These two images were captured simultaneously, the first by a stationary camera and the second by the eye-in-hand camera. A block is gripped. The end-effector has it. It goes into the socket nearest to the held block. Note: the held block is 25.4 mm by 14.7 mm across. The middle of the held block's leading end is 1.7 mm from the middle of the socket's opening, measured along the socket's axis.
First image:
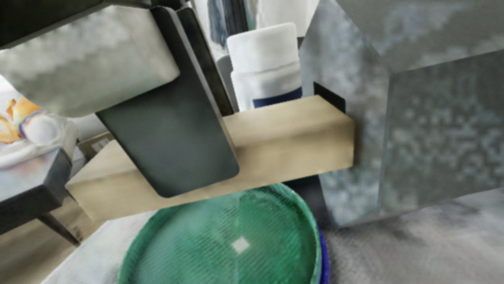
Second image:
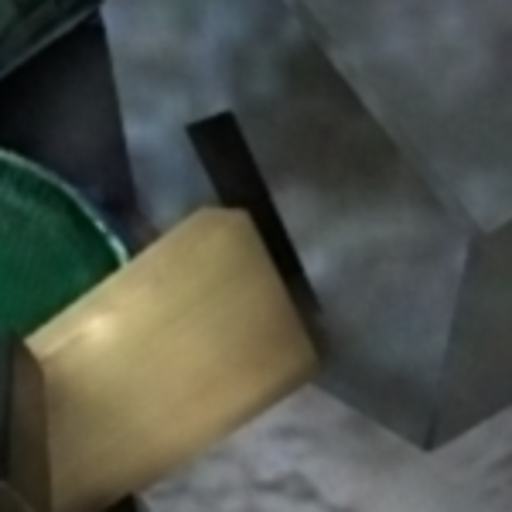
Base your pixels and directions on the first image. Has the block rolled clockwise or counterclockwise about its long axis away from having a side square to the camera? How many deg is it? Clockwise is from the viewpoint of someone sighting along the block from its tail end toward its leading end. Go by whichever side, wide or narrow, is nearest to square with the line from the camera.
Clockwise, 29°
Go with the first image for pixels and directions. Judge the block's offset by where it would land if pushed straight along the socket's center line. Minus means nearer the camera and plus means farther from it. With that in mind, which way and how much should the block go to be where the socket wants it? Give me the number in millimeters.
+7.8 mm
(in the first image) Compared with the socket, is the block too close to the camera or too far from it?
Too close
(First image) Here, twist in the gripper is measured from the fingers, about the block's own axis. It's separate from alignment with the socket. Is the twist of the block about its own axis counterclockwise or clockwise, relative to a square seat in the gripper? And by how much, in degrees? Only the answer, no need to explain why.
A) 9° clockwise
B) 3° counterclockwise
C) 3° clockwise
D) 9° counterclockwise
B
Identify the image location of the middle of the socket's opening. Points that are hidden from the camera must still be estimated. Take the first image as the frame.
(327, 110)
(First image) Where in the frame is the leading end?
(334, 126)
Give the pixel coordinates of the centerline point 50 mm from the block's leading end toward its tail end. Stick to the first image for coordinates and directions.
(183, 160)
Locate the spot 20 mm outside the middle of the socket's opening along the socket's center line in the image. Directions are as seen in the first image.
(273, 123)
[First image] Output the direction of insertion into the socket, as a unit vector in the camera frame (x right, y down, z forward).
[0.98, -0.22, -0.02]
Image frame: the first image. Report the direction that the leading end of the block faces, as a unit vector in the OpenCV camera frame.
[0.98, -0.22, 0.00]
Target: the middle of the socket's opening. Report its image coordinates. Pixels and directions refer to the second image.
(252, 218)
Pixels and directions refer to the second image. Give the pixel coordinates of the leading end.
(265, 286)
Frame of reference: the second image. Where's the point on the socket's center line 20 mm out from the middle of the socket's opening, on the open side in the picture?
(122, 311)
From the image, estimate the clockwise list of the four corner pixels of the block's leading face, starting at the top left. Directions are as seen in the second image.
(204, 204), (248, 207), (328, 372), (277, 344)
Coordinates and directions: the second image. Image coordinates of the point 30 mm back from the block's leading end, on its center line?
(89, 410)
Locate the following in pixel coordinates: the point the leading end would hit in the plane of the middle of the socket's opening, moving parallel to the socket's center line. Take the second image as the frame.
(276, 279)
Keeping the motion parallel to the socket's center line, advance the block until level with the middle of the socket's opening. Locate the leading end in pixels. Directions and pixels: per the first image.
(339, 125)
